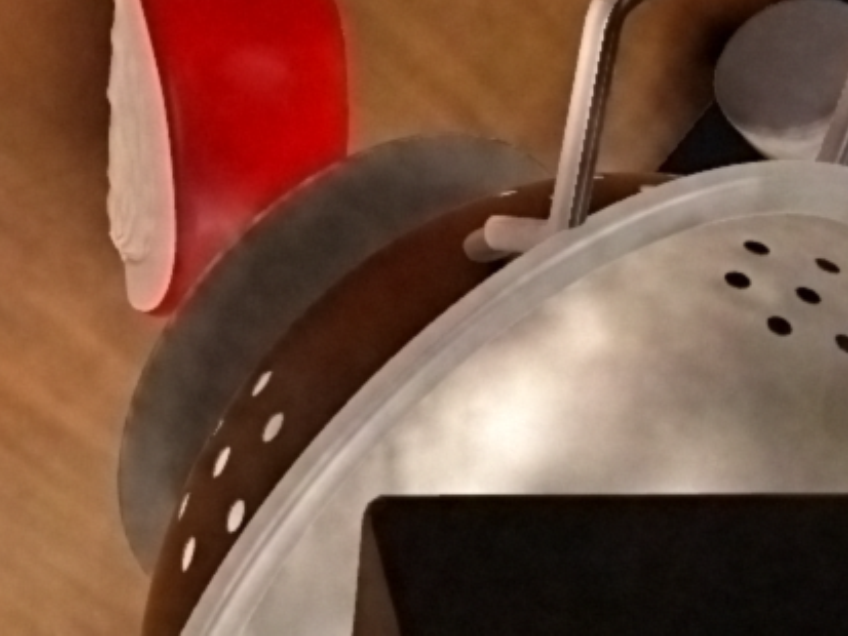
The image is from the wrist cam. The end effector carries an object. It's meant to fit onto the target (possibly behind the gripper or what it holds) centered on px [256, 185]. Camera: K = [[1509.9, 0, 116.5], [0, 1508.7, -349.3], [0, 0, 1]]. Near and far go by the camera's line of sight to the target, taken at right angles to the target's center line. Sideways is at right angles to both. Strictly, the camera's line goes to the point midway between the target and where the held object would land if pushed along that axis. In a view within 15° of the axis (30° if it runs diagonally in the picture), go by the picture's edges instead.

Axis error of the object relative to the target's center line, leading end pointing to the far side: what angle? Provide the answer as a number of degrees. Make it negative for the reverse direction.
-7
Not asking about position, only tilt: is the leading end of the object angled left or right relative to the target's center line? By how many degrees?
Left, 1°
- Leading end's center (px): (364, 378)
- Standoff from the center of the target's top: 38.8 mm
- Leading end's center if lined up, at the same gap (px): (410, 361)
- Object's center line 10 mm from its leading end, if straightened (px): (413, 438)
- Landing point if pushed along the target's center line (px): (216, 197)
